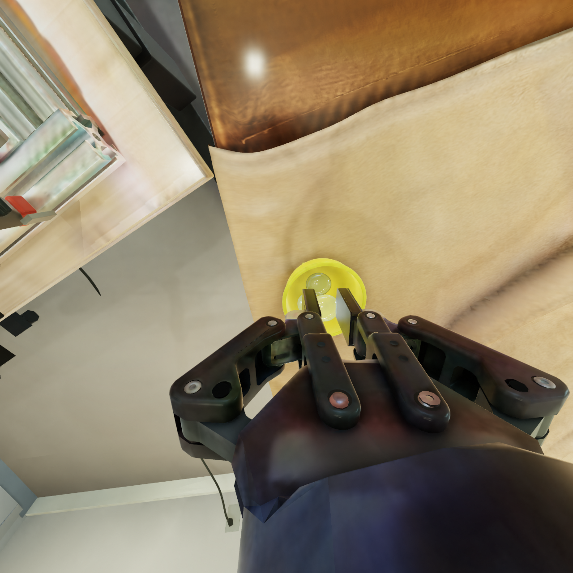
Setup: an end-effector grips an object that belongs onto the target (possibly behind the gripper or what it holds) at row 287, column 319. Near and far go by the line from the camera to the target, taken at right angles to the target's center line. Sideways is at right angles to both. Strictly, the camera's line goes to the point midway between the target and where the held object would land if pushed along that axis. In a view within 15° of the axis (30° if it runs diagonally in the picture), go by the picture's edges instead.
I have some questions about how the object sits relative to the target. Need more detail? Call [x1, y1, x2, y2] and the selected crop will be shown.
[260, 240, 360, 340]
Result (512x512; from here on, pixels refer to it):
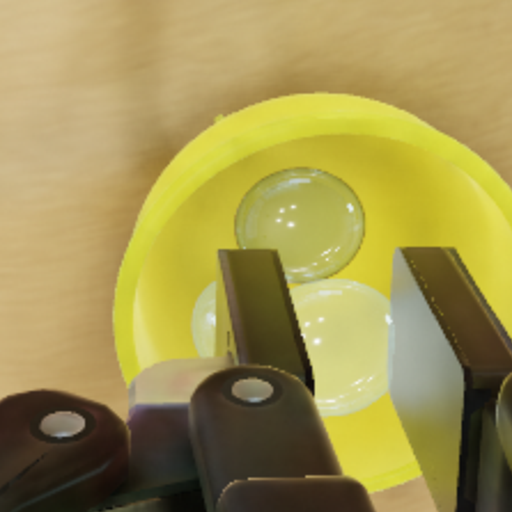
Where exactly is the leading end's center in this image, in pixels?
[326, 339]
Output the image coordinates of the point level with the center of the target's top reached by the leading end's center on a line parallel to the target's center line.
[299, 261]
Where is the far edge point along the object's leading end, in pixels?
[347, 399]
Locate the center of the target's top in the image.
[305, 242]
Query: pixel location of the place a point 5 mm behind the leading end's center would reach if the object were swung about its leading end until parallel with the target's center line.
[332, 357]
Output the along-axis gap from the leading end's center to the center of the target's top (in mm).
26 mm
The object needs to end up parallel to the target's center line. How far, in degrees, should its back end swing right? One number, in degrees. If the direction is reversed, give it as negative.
0
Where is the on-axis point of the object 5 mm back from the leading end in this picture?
[332, 357]
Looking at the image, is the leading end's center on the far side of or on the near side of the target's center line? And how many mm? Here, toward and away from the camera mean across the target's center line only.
far side, 3 mm
